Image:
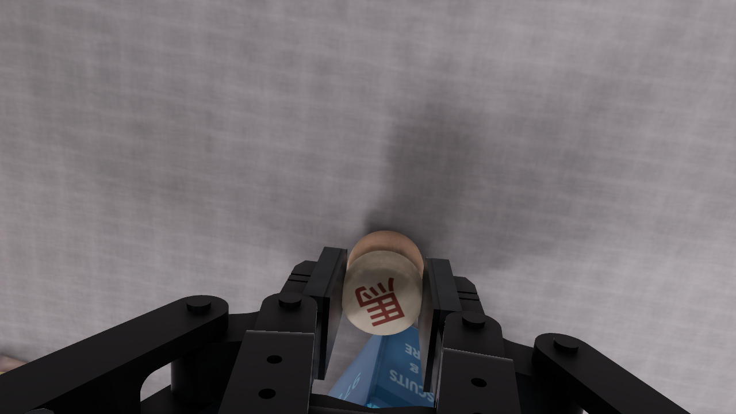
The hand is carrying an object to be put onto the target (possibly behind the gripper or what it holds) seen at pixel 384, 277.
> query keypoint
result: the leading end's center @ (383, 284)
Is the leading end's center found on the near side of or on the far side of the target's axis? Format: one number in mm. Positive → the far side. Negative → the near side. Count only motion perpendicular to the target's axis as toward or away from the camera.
-1
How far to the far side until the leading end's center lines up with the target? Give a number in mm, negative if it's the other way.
1
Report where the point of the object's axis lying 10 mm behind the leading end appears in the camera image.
(381, 301)
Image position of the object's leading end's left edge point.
(344, 279)
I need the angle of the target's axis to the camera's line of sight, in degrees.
31
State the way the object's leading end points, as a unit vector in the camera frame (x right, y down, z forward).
[0.08, -0.36, 0.93]
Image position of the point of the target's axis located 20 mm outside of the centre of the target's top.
(380, 313)
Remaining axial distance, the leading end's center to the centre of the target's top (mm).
5 mm
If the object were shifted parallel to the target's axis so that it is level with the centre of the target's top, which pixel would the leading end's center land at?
(384, 276)
